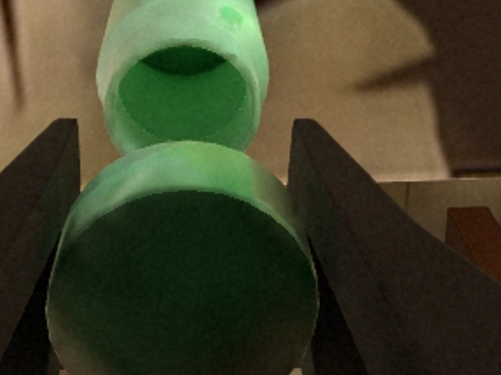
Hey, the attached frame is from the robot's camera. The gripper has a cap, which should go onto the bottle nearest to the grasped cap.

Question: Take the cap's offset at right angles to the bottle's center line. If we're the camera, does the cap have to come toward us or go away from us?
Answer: toward us

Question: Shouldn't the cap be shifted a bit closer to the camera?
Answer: Yes
